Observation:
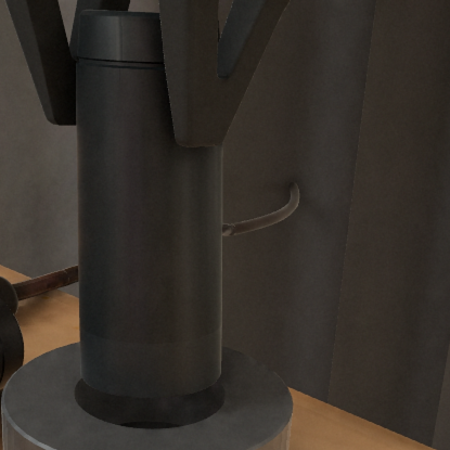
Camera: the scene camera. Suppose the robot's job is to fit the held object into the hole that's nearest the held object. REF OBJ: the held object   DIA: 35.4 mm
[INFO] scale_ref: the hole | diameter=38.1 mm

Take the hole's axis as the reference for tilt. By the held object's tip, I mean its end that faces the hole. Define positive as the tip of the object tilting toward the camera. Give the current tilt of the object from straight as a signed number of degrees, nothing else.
6

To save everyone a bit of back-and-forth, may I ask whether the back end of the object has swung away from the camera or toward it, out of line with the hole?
Away

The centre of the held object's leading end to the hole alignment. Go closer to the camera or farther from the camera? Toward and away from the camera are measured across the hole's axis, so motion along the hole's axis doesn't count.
closer

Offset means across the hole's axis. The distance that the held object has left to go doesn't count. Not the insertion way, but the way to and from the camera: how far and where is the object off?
2.4 mm too far from the camera

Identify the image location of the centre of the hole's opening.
(150, 392)

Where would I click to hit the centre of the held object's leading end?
(151, 372)

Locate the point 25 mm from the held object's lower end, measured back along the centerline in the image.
(151, 277)

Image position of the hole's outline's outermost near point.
(149, 428)

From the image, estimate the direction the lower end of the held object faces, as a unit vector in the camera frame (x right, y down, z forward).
[-0.04, 0.95, 0.32]

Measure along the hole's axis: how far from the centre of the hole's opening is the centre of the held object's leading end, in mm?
4.3 mm

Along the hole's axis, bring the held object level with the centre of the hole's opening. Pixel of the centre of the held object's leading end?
(151, 387)

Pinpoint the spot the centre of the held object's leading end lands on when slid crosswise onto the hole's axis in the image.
(151, 377)

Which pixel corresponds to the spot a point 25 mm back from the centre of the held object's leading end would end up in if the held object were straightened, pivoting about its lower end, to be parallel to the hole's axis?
(154, 281)
